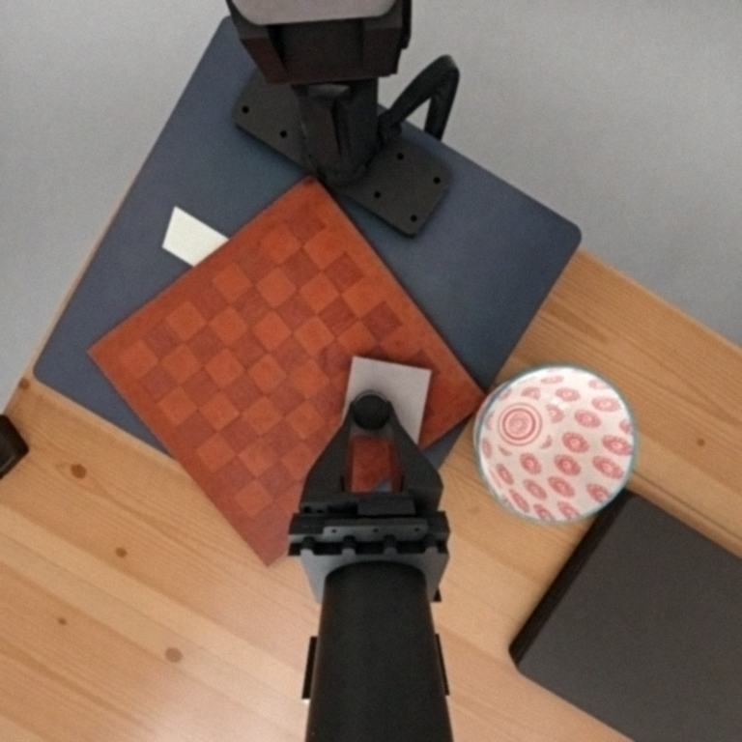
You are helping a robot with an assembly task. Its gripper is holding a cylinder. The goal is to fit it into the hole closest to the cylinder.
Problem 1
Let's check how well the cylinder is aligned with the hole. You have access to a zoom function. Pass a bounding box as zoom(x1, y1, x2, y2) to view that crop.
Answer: zoom(310, 330, 410, 430)
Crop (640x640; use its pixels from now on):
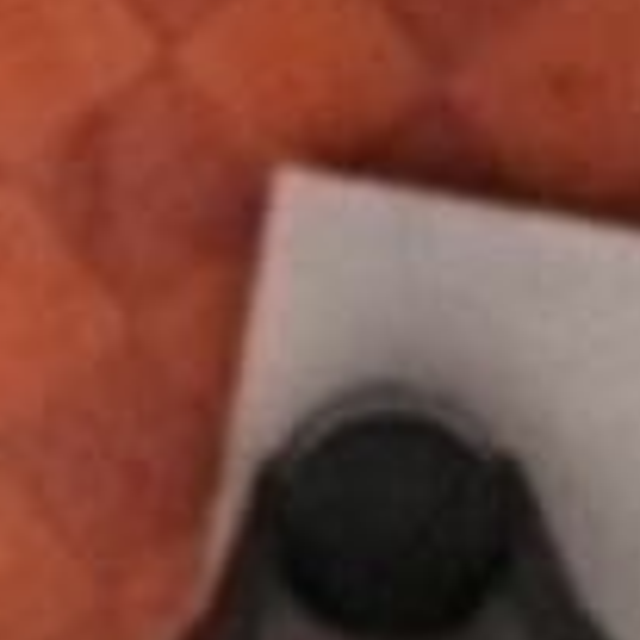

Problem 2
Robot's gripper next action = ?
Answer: Shift the cylinder 1.9 mm down in the image. Then push it straight in.
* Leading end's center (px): (390,494)
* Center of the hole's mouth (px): (388,505)
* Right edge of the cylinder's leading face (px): (495,494)
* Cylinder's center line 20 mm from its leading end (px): (391,526)
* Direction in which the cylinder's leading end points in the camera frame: [0.00, -0.04, 1.00]

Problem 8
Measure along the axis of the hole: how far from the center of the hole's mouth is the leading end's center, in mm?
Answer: Hard to tell when looking along the axis: roughly 0 to 12 mm. A look from the side would help.
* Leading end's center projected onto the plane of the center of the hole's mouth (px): (390,491)
